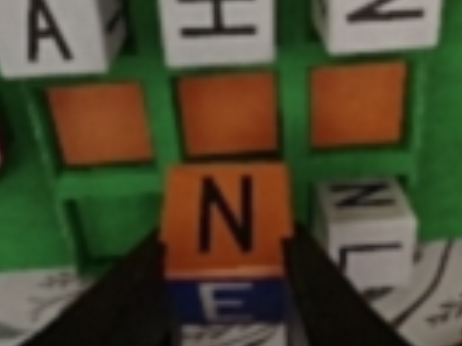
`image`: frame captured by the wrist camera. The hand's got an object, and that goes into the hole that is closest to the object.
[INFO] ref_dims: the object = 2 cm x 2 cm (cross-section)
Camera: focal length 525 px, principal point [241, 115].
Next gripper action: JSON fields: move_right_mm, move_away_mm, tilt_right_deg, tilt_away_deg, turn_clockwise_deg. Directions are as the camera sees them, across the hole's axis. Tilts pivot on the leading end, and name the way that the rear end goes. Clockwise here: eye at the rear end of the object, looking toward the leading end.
{"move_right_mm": 0.0, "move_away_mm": -0.2, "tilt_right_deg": 1, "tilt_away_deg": -21, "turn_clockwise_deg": -2}

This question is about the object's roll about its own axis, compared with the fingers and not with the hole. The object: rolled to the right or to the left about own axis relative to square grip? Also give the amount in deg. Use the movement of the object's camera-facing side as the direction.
right, 1°

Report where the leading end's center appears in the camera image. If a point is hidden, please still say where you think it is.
[230, 193]

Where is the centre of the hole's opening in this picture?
[229, 123]

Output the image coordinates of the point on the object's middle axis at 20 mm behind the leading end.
[228, 302]

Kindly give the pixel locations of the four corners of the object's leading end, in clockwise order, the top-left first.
[166, 161], [287, 158], [284, 221], [181, 223]

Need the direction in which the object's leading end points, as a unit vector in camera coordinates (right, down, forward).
[0.00, -0.74, 0.67]

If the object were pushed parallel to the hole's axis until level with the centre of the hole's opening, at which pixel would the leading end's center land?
[229, 123]

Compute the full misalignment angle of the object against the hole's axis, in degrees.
21°
